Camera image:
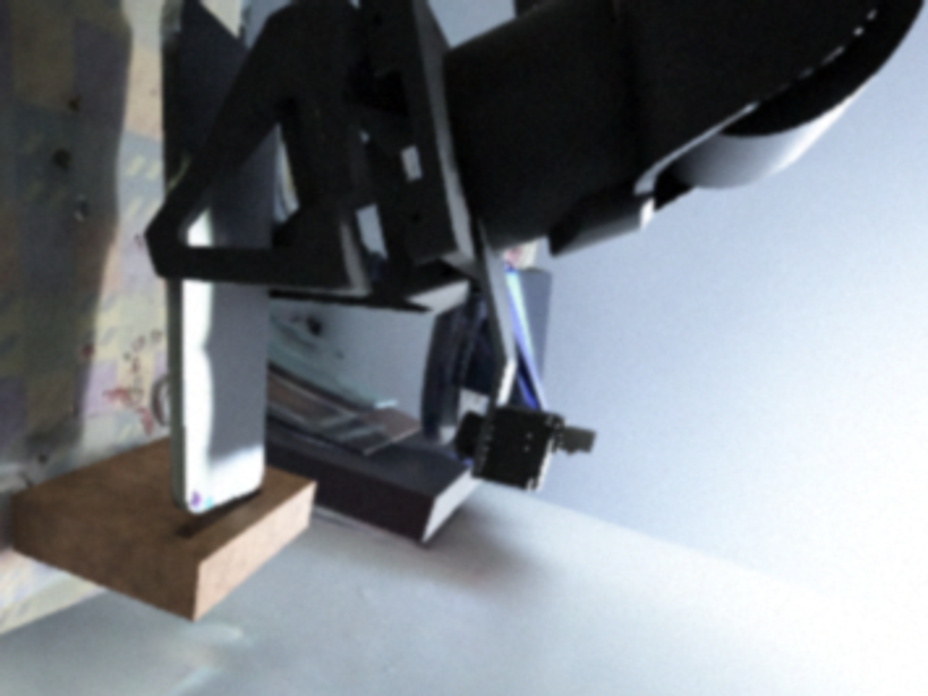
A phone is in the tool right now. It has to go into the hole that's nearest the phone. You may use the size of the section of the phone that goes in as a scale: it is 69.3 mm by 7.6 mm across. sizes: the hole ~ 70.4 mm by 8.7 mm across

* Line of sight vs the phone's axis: 76°
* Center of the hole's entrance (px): (221, 510)
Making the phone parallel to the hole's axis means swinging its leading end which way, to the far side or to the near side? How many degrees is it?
9° to the far side
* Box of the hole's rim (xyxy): [169, 485, 264, 540]
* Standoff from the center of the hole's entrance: 6.0 mm
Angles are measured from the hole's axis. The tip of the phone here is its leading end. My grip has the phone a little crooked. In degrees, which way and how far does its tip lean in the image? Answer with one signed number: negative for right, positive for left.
-6°
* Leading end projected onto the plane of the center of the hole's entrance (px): (219, 512)
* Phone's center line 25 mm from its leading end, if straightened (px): (227, 443)
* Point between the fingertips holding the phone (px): (207, 269)
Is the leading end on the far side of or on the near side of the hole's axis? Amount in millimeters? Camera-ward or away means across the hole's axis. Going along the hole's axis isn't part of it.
Can't tell exactly from this view: somewhere between 13.0 mm to the near side and 1.0 mm to the near side. I'd look again from closer, or from another side.
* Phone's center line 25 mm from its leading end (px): (221, 440)
